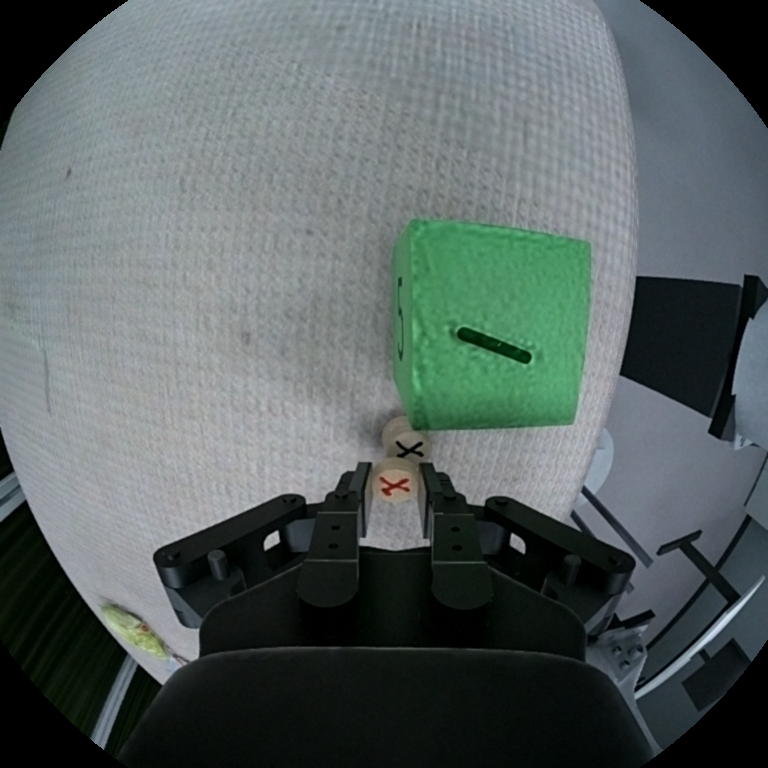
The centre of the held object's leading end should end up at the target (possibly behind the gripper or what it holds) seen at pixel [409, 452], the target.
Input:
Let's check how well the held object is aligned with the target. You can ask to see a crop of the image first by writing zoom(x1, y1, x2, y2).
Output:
zoom(320, 400, 460, 540)
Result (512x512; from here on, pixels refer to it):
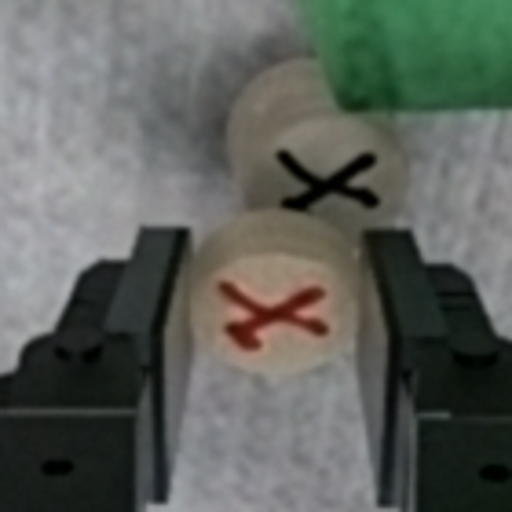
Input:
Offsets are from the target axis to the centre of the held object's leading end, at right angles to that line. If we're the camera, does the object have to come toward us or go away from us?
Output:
toward us
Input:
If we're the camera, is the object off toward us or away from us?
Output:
away from us
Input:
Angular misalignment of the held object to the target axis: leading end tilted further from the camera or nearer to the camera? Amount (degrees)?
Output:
nearer, 7°
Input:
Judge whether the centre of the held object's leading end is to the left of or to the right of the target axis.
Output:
left
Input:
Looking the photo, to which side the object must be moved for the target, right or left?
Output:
Right
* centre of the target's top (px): (328, 190)
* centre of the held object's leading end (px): (275, 270)
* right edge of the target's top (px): (410, 175)
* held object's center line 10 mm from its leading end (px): (274, 318)
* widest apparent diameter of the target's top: 167 px
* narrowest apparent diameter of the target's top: 141 px
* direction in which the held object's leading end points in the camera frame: [0.04, -0.42, 0.91]
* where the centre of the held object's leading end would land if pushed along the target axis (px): (273, 256)
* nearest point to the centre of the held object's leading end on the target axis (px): (331, 204)
